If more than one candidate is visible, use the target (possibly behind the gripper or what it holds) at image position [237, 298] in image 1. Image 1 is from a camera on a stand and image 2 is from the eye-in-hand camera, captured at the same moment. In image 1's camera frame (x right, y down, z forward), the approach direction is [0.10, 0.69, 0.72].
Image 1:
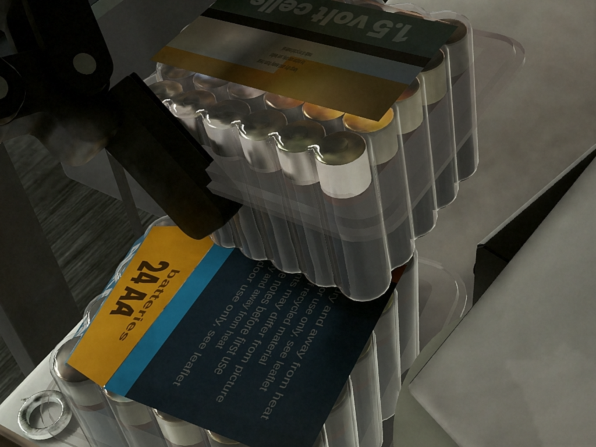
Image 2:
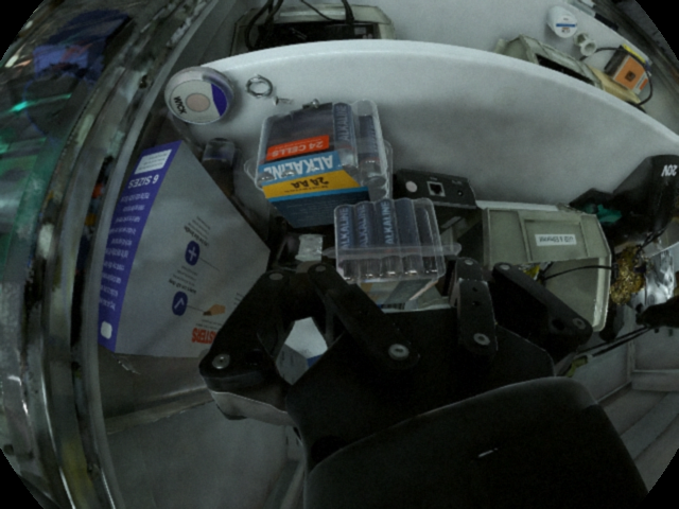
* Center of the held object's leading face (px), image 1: x=320, y=192
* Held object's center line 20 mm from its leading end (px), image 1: x=307, y=131
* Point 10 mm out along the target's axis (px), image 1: x=230, y=272
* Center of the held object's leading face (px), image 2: x=378, y=225
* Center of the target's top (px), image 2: x=329, y=202
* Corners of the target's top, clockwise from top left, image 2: x=251, y=183, x=386, y=162, x=387, y=218, x=293, y=229
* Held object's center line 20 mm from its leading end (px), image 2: x=382, y=254
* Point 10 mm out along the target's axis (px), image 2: x=330, y=217
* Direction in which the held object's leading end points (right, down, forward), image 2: [-0.04, -0.93, 0.37]
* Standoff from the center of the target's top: 14.4 mm
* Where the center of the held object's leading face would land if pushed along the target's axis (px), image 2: x=376, y=205
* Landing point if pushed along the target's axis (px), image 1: x=325, y=231

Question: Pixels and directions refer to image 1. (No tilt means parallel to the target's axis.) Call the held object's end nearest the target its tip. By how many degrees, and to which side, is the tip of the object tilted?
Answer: 4° to the right

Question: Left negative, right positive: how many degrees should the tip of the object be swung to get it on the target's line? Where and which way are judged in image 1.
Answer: -4°

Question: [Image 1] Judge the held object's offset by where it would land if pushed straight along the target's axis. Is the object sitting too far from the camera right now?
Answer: Yes

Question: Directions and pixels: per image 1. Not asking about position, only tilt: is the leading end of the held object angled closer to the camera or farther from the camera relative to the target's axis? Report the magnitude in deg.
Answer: 3° closer

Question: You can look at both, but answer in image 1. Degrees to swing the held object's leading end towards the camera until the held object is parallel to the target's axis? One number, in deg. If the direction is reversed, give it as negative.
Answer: -3

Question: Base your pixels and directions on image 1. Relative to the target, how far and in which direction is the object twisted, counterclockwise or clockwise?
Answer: It's twisted 9° clockwise.
